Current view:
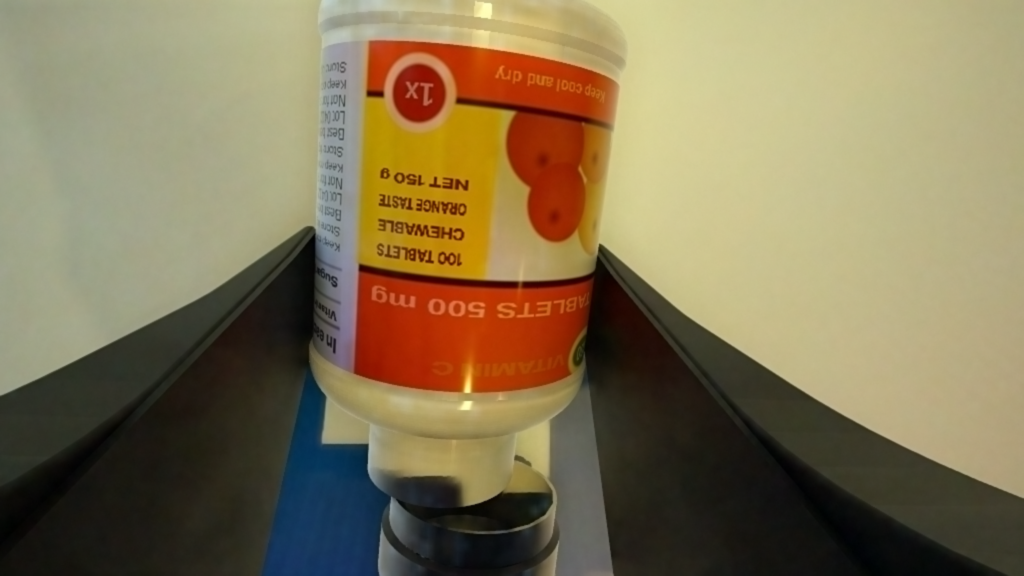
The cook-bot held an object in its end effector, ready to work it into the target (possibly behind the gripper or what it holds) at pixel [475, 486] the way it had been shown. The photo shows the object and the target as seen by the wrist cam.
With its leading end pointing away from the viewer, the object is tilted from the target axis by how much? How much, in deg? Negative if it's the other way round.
4.6
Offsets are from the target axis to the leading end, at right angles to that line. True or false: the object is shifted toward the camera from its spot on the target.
False
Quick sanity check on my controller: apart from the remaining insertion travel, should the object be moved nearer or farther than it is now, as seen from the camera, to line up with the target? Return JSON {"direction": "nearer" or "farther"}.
{"direction": "nearer"}
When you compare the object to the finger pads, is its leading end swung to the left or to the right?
Left
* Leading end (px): (441,465)
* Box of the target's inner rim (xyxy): [396, 452, 552, 531]
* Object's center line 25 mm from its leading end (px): (450,359)
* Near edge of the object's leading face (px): (434,507)
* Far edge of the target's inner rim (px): (476,453)
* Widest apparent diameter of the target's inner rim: 157 px
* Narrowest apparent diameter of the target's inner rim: 77 px
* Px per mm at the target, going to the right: 4.5
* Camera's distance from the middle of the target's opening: 13.2 cm
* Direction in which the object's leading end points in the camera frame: [-0.10, 0.97, 0.21]
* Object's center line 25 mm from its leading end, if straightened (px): (452,356)
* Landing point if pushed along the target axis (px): (439,480)
